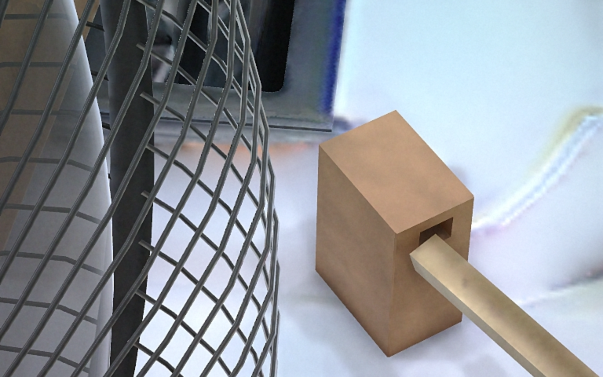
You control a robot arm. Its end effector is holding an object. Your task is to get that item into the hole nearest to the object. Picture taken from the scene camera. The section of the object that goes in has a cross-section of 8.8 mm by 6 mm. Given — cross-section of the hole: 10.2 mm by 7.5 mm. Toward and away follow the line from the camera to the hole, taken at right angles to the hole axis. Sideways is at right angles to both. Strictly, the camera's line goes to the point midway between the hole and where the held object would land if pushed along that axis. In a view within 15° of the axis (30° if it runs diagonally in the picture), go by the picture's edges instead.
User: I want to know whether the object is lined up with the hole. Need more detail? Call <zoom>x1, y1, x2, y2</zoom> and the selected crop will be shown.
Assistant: <zoom>340, 190, 490, 340</zoom>
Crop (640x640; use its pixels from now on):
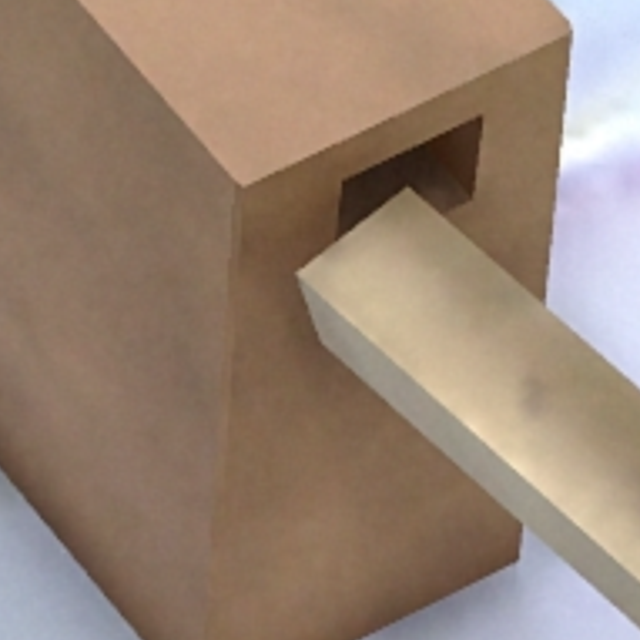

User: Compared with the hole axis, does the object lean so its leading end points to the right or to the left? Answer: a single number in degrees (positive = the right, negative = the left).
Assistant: -6

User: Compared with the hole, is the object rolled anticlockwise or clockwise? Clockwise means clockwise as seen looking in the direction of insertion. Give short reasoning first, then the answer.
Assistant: Across its leading end, its midline runs from (304, 306) to (421, 219)
Matched to the hole, that would run from (301, 293) to (424, 233)
So it's rolled about 15° anticlockwise
So: anticlockwise

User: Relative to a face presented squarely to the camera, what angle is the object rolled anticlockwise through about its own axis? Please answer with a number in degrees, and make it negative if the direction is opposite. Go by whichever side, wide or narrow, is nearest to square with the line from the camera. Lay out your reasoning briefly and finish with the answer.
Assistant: Across its leading end, its midline runs from (304, 306) to (421, 219)
Square to the camera, that would run from (313, 319) to (412, 206)
So it's rolled about 18° clockwise
So: -18

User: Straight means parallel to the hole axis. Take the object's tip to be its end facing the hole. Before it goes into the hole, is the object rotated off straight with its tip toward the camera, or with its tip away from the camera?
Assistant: It's rotated with its tip away from the camera.

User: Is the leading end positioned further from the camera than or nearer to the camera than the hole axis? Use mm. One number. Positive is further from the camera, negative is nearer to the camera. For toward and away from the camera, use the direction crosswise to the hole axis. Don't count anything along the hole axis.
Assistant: -2.5

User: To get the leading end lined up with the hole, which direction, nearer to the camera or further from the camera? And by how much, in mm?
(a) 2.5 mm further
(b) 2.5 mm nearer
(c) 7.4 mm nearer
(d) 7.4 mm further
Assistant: a
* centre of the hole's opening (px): (408, 190)
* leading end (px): (362, 263)
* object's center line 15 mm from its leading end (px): (512, 394)
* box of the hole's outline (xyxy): [332, 113, 484, 266]
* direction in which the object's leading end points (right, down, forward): [-0.53, -0.48, 0.70]
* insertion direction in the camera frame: [-0.53, -0.63, 0.57]
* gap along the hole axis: 3.2 mm
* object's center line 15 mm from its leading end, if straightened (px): (510, 431)
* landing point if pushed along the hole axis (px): (331, 227)
